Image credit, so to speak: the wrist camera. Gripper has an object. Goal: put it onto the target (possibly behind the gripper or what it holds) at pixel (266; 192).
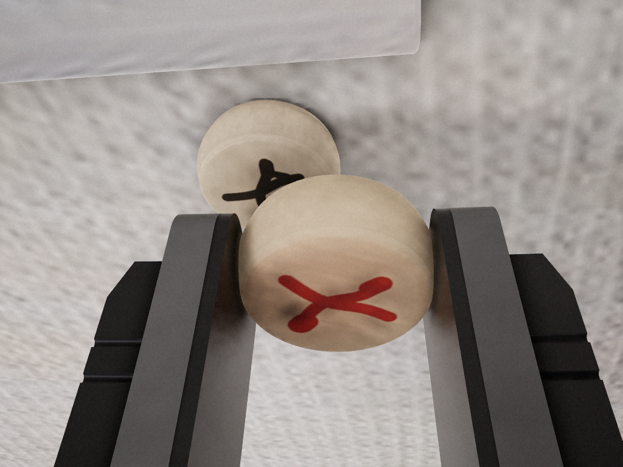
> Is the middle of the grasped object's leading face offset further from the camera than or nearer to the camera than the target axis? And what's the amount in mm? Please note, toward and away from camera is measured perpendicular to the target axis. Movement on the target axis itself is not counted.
13.3 mm nearer
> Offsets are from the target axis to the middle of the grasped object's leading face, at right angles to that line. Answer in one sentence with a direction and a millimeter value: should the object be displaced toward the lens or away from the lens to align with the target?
It should be displaced 13.3 mm away from the lens.
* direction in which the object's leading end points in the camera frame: [0.03, -0.72, 0.70]
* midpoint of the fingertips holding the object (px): (335, 299)
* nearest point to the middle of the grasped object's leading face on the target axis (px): (253, 287)
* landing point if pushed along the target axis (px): (338, 138)
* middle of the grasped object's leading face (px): (336, 236)
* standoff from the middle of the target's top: 20.1 mm
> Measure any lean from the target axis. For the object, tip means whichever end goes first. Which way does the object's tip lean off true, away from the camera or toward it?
Away
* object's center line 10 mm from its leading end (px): (335, 295)
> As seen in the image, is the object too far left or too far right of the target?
Too far right
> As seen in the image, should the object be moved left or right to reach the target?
Left
